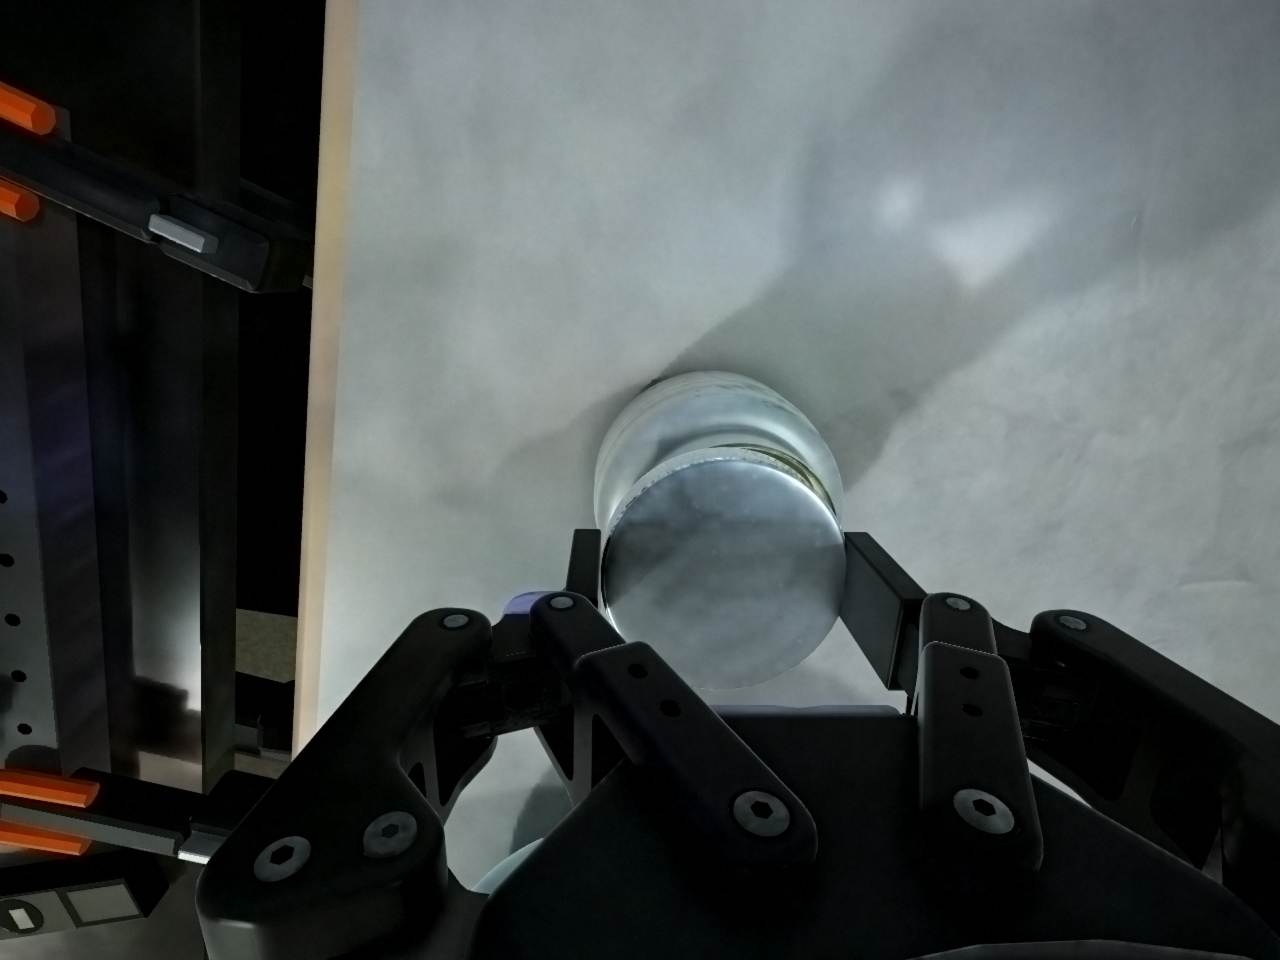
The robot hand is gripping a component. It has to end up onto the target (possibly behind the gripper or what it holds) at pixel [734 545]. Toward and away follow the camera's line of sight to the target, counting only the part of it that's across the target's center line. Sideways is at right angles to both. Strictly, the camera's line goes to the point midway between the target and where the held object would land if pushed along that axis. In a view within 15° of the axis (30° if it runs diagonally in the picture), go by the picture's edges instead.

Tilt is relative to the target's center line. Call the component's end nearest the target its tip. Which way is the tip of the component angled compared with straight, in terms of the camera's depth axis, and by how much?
Away from the camera, 4°

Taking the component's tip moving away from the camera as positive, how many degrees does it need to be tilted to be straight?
-4°

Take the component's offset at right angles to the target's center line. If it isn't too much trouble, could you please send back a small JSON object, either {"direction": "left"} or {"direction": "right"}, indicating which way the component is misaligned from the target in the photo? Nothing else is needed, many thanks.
{"direction": "left"}

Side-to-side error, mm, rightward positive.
-6 mm
